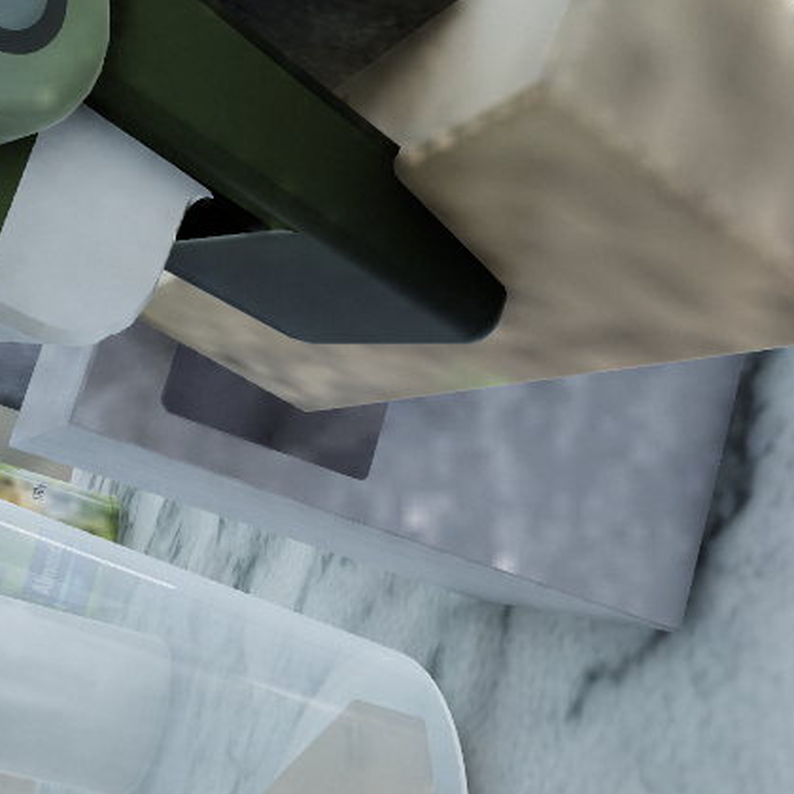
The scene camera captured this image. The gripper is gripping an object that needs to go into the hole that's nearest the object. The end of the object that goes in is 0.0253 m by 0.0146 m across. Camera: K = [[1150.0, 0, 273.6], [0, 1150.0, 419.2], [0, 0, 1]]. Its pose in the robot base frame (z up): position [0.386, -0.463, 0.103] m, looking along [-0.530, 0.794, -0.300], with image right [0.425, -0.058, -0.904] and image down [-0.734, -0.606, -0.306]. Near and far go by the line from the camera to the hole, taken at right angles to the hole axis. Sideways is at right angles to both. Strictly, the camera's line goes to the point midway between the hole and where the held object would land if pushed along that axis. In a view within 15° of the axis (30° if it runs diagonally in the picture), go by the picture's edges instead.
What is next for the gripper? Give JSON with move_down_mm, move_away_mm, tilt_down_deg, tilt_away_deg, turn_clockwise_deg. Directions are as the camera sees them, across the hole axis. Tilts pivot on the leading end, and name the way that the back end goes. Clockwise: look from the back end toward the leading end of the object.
{"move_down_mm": 9.4, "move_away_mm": 2.9, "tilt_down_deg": -3, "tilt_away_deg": -3, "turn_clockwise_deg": -8}
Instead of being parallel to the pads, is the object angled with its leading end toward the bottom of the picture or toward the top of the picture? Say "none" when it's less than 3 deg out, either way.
none
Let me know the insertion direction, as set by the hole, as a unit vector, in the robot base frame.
[-0.69, 0.73, 0.00]
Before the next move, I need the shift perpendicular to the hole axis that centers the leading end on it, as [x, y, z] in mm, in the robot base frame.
[-4.0, -3.8, -8.2]
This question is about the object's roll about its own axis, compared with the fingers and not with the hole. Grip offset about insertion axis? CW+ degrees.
+7.2°
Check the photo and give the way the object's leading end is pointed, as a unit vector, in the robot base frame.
[-0.68, 0.73, 0.07]
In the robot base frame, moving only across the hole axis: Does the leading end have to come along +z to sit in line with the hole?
no
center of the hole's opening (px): [284, 380]
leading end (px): [242, 308]
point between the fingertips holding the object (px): [441, 203]
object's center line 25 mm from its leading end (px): [342, 274]
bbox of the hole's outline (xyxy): [156, 274, 402, 482]
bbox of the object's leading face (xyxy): [119, 197, 355, 414]
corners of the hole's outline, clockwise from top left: [199, 274], [402, 355], [366, 482], [156, 408]
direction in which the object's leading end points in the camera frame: [-0.40, 0.04, 0.92]
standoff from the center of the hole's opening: 3.4 mm
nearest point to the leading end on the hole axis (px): [294, 378]
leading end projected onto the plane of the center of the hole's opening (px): [233, 313]
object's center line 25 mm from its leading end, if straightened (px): [326, 266]
